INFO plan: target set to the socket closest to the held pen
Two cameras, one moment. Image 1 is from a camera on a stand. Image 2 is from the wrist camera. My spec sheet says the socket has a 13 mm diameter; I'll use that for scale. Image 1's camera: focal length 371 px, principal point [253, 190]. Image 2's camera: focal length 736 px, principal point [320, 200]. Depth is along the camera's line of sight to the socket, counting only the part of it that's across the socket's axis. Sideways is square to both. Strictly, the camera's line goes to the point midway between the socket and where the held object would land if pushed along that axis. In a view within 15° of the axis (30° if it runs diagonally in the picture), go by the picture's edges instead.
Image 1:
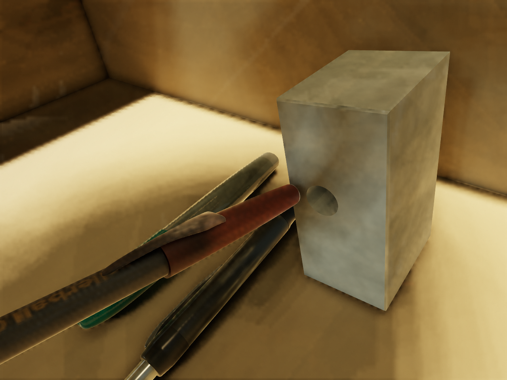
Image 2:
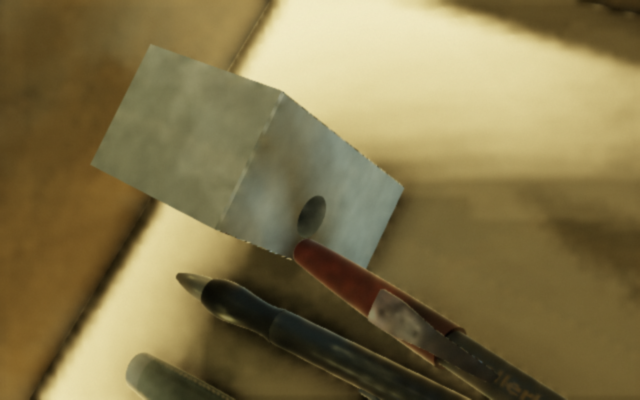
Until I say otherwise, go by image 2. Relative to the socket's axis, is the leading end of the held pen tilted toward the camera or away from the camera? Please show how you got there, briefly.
If it were straight, the held pen would be seen about 59° from end-on
It's seen about 46° from end-on
Its rear end leans 59 - 46 = 13° toward the camera, so its leading end points away from the camera
Answer: away

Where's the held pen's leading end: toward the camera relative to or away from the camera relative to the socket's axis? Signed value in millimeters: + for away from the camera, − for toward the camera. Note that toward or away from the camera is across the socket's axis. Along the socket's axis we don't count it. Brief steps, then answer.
Image 2: leading end at [303, 250], socket at [311, 216]
Image 1: leading end at [292, 193], socket at [321, 200]
Let g be the gap along the axis, d the offset away from image 2's camera, and s the offset downward in image 2
s ≈ 9.6 mm
In image 2 it looks 1.7 mm out along the axis: 0.85 g + 0.52 d - 0.01 s = 1.7
In image 1 it looks -9.4 mm across the axis (right is positive): 0.6 d - 0.8 s = -9.4
Solving: g = 3.9 mm, d = -2.9 mm
Answer: -2.9

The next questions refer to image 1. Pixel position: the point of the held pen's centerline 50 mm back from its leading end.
[176, 252]

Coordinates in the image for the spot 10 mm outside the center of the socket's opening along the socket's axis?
[306, 217]

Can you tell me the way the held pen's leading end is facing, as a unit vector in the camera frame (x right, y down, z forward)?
[0.71, -0.32, 0.63]

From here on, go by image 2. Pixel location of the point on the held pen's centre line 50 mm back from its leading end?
[433, 336]

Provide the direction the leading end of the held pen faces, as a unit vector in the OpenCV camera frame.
[-0.62, -0.35, 0.70]

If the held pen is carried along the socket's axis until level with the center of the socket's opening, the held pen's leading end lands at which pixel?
[292, 245]

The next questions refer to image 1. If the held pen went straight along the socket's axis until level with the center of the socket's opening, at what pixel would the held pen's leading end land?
[298, 188]

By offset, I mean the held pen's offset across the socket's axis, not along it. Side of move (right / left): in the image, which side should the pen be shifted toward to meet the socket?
Right

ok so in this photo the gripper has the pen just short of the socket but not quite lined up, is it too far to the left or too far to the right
too far to the left
